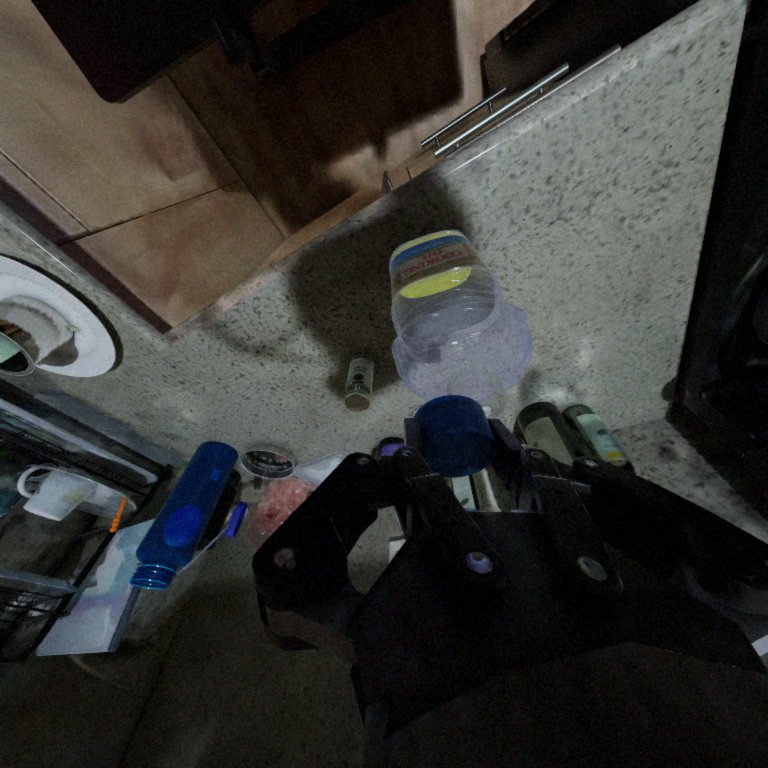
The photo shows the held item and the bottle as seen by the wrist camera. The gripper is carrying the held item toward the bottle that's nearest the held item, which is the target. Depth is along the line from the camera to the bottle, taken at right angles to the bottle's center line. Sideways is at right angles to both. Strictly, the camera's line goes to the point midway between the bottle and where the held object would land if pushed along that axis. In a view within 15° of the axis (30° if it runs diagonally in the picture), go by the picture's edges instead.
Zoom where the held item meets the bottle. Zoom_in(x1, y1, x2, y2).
zoom_in(370, 300, 590, 520)
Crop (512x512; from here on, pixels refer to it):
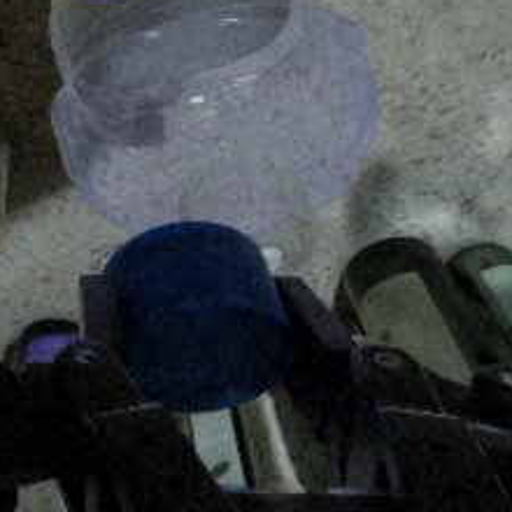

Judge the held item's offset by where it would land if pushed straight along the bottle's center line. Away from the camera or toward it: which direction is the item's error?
Toward the camera.

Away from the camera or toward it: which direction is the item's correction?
Away from the camera.

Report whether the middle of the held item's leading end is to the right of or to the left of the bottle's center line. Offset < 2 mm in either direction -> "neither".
left

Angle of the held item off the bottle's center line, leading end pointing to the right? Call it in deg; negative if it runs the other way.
-2
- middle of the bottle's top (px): (254, 251)
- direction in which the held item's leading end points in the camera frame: [-0.01, -0.67, 0.75]

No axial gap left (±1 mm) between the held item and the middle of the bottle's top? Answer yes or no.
no
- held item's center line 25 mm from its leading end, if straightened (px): (197, 361)
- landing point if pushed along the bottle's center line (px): (173, 235)
